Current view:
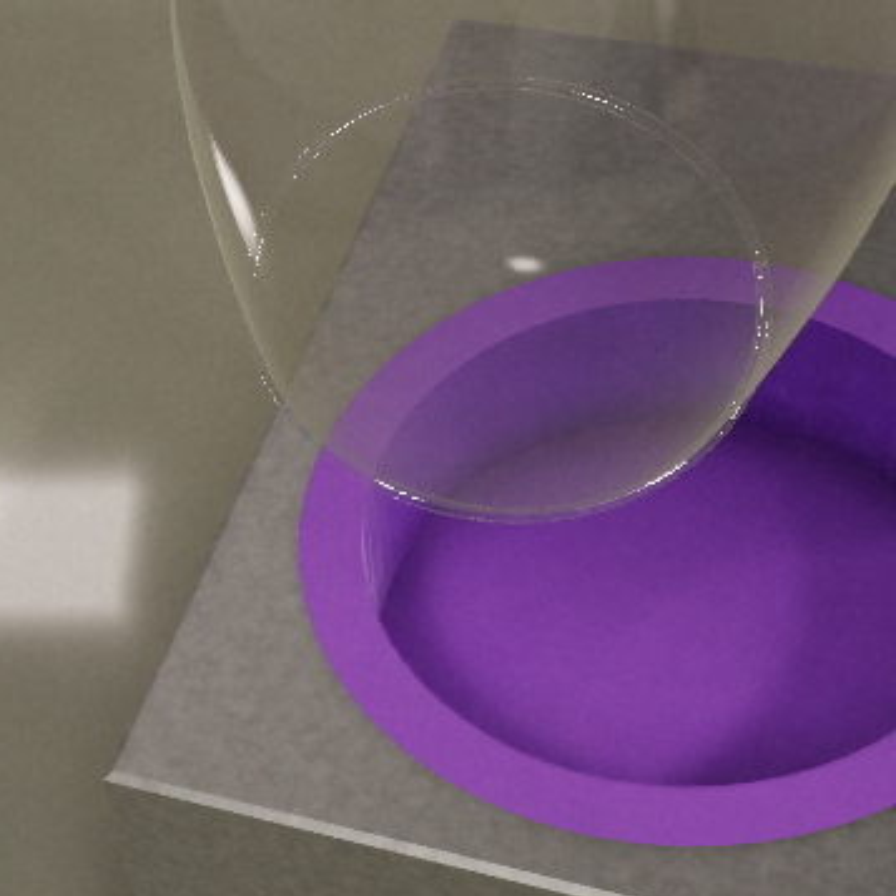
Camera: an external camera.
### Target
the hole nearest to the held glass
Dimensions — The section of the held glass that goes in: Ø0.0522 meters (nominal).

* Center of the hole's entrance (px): (677, 524)
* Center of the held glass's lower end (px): (504, 293)
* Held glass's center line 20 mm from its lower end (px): (524, 165)
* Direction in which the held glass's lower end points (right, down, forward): [0.06, 0.47, 0.88]
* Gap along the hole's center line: 9 mm
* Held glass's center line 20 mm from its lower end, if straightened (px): (494, 126)

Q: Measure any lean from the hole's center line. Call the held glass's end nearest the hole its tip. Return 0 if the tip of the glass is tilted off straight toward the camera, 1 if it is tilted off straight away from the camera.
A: 1

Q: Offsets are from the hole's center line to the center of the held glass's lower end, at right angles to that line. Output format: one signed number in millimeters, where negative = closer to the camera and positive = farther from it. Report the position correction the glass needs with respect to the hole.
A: -20

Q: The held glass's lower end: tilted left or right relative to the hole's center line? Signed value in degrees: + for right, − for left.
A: -7

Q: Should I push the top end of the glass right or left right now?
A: Left
